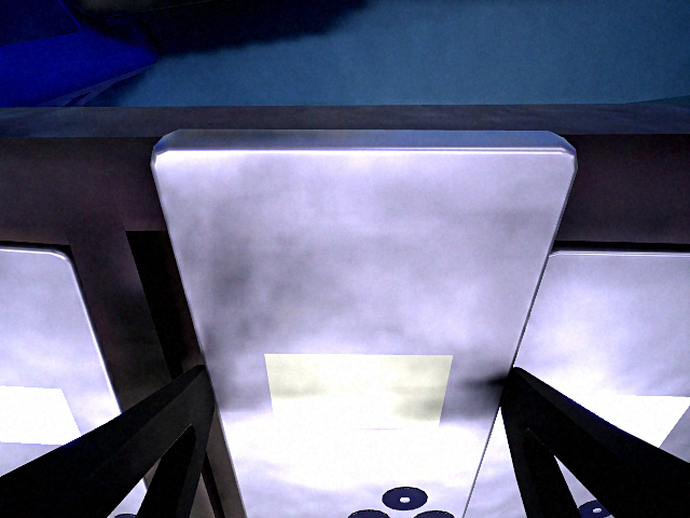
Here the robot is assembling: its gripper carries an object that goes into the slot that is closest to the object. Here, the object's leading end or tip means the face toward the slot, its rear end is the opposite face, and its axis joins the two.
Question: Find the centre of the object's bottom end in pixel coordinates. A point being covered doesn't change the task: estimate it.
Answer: (356, 401)
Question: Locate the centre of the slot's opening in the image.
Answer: (304, 439)
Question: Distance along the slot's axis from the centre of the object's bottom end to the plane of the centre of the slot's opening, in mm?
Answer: 5.2 mm
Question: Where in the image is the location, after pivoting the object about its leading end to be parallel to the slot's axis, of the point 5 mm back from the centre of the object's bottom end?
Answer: (356, 416)
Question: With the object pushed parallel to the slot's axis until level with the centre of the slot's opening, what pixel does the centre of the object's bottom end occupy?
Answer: (356, 386)
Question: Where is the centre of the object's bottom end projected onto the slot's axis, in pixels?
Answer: (303, 454)
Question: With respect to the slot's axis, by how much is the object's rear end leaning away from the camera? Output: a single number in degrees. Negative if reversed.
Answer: 1
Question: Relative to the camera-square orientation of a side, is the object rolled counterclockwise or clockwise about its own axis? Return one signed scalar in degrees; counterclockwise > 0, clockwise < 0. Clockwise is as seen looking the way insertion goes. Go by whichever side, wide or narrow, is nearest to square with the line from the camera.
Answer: -1
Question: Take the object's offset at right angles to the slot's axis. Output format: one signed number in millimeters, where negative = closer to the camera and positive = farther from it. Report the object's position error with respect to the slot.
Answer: -27.7
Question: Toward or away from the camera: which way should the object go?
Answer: Away from the camera
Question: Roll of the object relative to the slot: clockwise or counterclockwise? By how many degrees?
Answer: 1° counterclockwise
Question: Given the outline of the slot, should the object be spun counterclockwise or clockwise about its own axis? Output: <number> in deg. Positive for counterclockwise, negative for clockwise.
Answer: -1
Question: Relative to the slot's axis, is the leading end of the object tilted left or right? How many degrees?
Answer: 0°
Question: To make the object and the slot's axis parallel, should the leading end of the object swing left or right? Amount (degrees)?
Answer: 0°
